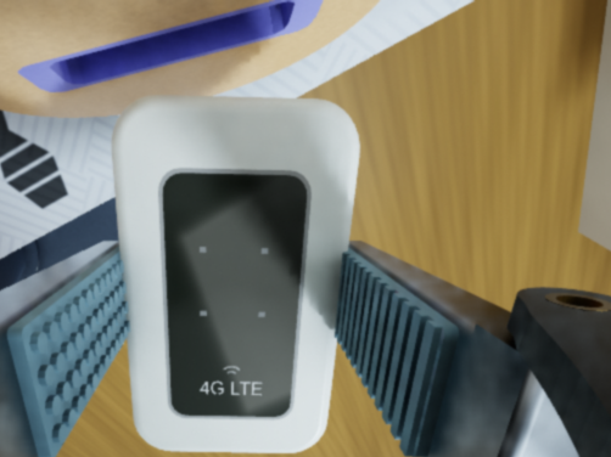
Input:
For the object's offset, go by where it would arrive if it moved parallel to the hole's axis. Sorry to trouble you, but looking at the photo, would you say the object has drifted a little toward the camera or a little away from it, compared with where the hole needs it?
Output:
toward
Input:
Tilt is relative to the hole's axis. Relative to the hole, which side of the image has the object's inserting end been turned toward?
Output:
Right
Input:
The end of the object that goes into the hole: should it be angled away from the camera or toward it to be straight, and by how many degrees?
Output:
Away from the camera, 2°
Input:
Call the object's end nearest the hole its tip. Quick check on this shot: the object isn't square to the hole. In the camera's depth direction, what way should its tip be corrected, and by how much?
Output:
Away from the camera, 2°
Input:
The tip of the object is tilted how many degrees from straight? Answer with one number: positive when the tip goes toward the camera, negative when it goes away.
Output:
+2°
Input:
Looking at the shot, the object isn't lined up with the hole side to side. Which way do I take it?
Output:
Left
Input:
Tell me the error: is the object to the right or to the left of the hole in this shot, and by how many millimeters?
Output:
To the right, 11.9 millimeters
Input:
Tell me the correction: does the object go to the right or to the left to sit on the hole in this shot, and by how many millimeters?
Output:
To the left, 11.9 millimeters
